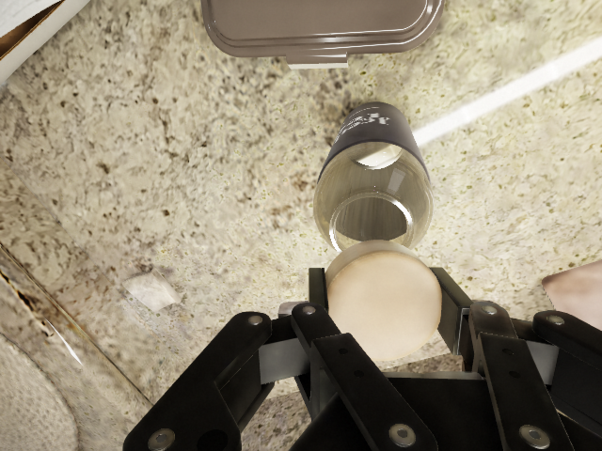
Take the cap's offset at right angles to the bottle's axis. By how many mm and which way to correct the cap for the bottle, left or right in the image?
2.5 mm left
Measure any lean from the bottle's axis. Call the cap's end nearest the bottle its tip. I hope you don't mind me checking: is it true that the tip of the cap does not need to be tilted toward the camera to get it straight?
No
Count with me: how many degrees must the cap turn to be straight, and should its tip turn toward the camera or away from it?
13 degrees, toward the camera.
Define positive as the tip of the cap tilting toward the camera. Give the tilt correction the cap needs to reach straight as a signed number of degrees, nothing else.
13
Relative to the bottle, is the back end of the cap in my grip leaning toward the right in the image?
Yes
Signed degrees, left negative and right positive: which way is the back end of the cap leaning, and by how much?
+11°
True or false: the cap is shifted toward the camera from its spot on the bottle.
False
